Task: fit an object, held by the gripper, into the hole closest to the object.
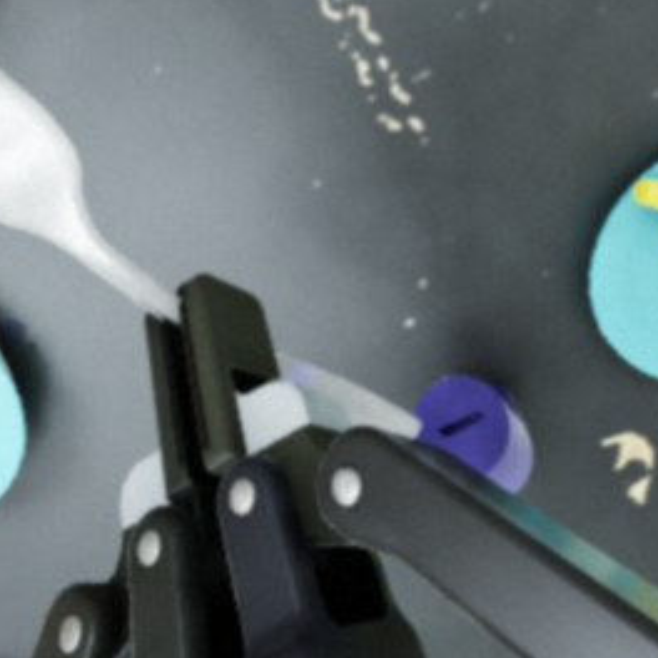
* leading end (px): (406, 439)
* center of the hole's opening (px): (458, 425)
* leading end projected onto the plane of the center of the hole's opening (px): (427, 454)
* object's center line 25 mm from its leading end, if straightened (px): (374, 416)

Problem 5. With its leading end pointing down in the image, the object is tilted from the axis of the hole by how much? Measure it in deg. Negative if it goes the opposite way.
5

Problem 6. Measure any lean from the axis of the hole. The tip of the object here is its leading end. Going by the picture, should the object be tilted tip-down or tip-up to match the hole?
tip-up

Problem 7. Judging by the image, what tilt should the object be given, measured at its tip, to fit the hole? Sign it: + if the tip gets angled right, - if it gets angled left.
-10°

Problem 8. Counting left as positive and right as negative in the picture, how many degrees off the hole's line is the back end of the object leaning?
10°

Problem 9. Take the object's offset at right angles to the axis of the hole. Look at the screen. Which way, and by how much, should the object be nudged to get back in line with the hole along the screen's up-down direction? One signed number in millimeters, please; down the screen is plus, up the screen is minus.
-7.2 mm

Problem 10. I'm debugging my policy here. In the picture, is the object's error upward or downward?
Downward
